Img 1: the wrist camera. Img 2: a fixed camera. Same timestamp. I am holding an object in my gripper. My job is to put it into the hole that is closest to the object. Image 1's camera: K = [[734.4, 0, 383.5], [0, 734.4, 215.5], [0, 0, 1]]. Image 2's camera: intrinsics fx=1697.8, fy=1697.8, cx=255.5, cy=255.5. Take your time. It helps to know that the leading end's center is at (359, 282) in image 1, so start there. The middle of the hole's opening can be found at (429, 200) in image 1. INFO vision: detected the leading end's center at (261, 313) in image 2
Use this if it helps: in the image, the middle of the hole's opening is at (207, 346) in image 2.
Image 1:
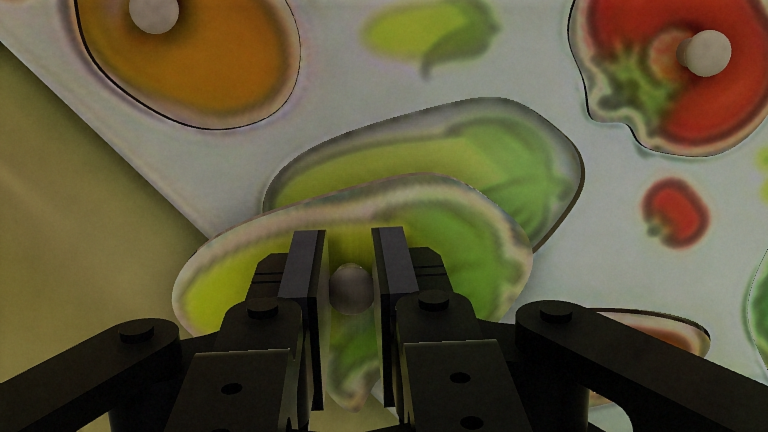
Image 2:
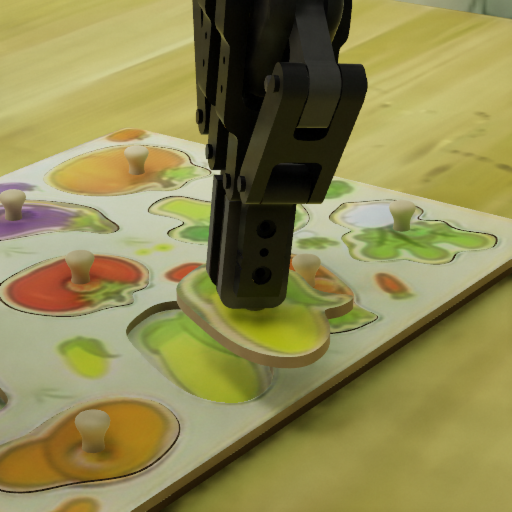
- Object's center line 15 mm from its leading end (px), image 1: (361, 304)
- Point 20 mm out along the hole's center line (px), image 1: (440, 220)
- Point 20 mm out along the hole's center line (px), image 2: (207, 294)
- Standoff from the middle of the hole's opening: 19.8 mm
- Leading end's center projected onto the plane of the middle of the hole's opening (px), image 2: (260, 367)
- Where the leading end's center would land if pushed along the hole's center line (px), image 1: (356, 257)

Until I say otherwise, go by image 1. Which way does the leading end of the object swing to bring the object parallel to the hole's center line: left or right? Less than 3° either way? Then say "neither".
neither

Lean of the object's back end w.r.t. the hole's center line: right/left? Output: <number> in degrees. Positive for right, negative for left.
1

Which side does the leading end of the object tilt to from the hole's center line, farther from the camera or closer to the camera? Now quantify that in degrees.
Farther, 1°

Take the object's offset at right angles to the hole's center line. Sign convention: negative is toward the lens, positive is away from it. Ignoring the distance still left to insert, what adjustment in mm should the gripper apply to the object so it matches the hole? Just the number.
-9.1

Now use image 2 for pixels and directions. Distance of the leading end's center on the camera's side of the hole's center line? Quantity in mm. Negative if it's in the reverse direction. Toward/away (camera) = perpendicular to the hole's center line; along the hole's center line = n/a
15.7

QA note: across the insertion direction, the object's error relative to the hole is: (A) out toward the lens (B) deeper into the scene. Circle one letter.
A
